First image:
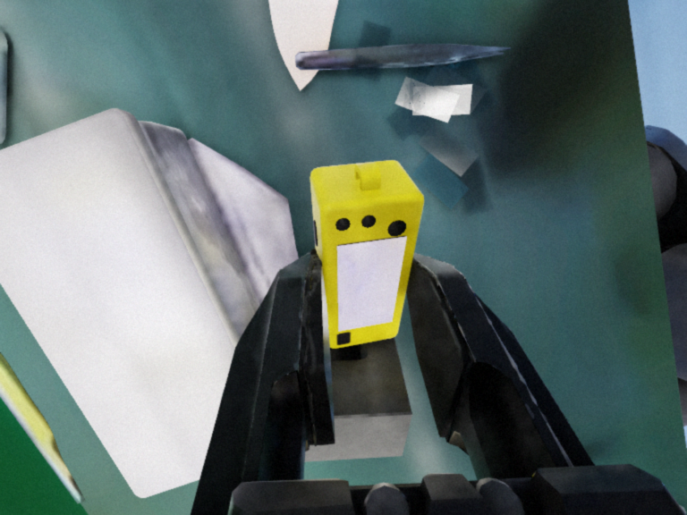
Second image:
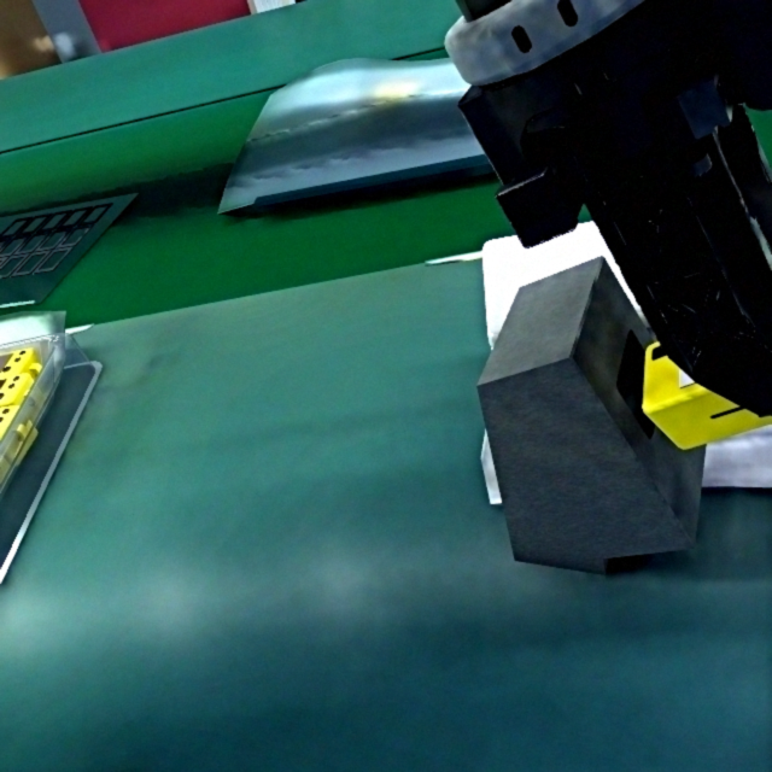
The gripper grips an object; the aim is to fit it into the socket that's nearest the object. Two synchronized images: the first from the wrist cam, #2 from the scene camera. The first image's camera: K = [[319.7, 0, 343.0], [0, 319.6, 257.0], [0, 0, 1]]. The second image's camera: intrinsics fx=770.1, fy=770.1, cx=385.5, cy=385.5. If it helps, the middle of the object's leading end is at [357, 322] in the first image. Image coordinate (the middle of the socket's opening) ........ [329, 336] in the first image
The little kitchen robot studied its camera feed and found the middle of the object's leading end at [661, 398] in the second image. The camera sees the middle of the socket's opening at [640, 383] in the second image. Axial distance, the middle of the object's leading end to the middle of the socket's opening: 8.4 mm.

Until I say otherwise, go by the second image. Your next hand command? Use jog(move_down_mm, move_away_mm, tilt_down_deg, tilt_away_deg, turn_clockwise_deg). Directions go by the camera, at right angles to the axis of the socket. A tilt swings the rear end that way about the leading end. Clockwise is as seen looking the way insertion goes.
jog(-5.7, 9.4, 5, 4, 9)
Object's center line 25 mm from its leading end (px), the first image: [359, 277]
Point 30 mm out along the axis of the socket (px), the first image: [327, 278]
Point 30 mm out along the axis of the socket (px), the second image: [742, 356]
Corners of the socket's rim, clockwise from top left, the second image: [629, 326], [663, 381], [651, 443], [615, 386]
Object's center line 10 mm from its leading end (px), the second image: [694, 386]
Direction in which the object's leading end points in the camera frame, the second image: [-0.67, 0.33, 0.67]
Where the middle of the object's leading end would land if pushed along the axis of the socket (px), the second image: [633, 405]
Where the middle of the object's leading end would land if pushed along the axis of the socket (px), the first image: [356, 336]
